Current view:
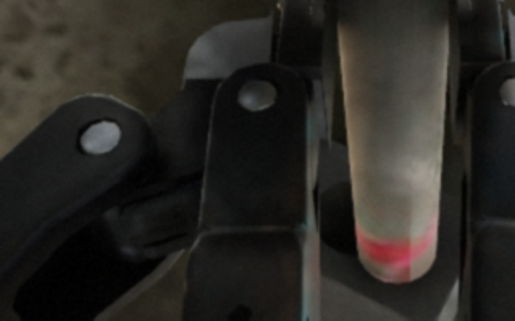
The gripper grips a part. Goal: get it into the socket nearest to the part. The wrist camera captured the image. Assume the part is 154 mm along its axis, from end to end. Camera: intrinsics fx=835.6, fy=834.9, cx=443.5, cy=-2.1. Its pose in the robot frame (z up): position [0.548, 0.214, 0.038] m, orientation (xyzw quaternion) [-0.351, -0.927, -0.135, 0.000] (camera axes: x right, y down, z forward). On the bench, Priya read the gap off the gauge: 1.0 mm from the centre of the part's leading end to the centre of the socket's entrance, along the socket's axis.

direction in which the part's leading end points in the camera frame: [-0.02, 0.74, 0.68]
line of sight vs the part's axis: 31 deg
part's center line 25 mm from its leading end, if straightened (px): [407, 186]
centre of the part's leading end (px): [397, 248]
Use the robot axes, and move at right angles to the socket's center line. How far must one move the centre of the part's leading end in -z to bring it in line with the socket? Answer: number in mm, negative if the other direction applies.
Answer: +8.1
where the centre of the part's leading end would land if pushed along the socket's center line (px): [396, 250]
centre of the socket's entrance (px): [356, 216]
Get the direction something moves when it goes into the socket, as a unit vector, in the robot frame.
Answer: [0.64, 0.62, -0.46]
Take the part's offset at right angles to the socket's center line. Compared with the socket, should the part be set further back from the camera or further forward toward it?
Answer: Further back
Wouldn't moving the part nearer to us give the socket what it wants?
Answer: No
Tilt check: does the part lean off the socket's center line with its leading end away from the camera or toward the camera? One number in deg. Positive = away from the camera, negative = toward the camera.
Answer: +2
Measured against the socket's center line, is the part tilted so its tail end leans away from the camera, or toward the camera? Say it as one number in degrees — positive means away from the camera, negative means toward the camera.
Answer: -2
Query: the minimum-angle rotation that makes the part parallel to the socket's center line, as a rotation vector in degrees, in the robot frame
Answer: [-1, -3, -6]
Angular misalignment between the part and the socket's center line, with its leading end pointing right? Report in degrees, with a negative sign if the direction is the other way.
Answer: +6
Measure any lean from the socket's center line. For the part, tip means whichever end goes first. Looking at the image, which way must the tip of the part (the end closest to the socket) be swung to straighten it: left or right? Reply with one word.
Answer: left
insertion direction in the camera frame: [-0.13, 0.75, 0.65]
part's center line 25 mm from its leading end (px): [394, 188]
